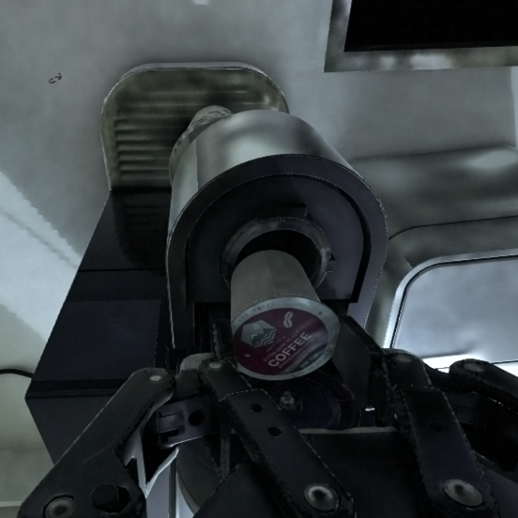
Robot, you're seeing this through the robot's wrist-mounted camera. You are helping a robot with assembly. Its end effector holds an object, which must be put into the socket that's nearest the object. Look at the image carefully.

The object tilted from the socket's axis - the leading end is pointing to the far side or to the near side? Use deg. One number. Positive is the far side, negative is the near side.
-1
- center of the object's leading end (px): [267, 279]
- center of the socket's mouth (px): [277, 268]
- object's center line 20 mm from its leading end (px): [273, 304]
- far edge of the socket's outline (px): [286, 300]
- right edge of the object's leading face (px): [302, 269]
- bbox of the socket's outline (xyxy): [234, 229, 320, 301]
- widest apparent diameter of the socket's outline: 89 px
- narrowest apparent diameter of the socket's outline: 70 px
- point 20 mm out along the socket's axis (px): [284, 291]
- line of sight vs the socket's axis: 36°
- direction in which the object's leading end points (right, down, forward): [-0.02, -0.61, 0.79]
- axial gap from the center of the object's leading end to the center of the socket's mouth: 7.6 mm
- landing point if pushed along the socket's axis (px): [264, 271]
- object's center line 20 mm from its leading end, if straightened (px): [273, 304]
